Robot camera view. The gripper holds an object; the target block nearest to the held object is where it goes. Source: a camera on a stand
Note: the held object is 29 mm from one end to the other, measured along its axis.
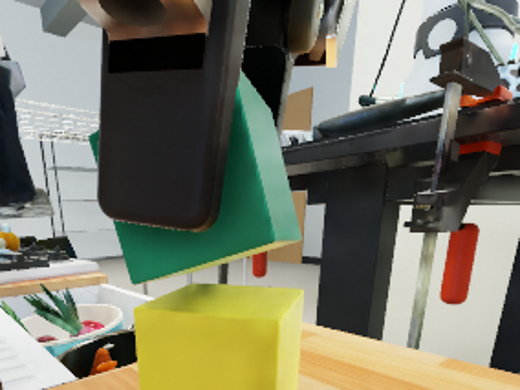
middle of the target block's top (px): (225, 296)
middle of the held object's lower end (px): (223, 261)
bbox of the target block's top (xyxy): [130, 282, 305, 320]
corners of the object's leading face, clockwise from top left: (130, 286), (275, 242), (302, 240), (192, 272)
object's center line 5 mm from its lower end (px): (217, 238)
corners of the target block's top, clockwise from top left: (130, 307), (192, 282), (305, 288), (280, 320)
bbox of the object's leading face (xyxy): [130, 240, 302, 286]
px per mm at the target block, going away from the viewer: 1.0
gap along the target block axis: 7.5 mm
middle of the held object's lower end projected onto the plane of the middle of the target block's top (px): (223, 296)
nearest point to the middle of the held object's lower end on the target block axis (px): (225, 261)

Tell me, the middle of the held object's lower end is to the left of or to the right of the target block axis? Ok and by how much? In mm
left, 0.4 mm

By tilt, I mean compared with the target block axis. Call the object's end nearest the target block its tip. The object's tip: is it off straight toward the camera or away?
Toward, by 9°.

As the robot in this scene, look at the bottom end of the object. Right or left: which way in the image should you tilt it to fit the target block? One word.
left

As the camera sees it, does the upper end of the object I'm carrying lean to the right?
No
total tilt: 17 deg
